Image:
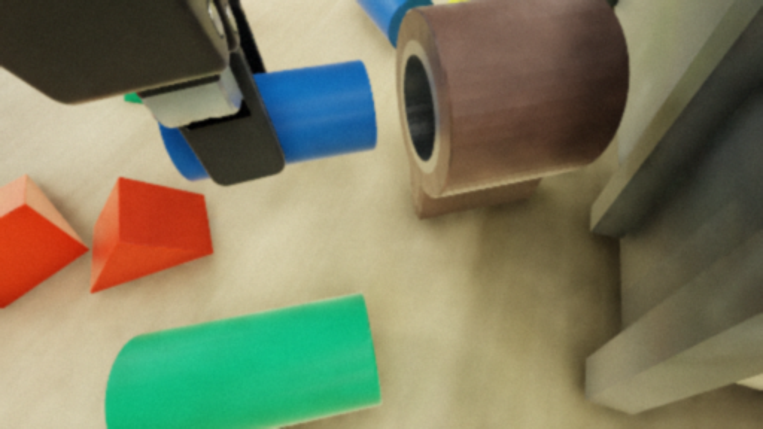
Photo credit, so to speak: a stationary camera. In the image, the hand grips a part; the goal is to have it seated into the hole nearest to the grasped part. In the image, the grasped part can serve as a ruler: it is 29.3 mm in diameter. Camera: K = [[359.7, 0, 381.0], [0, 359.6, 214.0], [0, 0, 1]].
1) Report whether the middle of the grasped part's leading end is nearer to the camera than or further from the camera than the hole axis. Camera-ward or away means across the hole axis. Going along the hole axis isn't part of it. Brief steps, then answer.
Leading end at (368, 106), hole at (417, 110)
Gap along the axis ≈ 12.7 mm
Pushed straight in, it lands at (404, 100)
Its miss has a component of 12.0 px further from the camera
Scale that way ≈ 0.79 px/mm
Offset = 12.0 / 0.79 = 15.2 mm
=> Further

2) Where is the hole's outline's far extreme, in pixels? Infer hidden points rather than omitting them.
(405, 111)

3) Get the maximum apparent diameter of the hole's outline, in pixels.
108 px

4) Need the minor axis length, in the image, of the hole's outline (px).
28 px

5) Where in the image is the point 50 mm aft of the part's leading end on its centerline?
(214, 130)

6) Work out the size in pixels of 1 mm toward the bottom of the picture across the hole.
3.4

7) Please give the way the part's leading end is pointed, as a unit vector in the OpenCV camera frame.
[0.97, -0.19, 0.13]
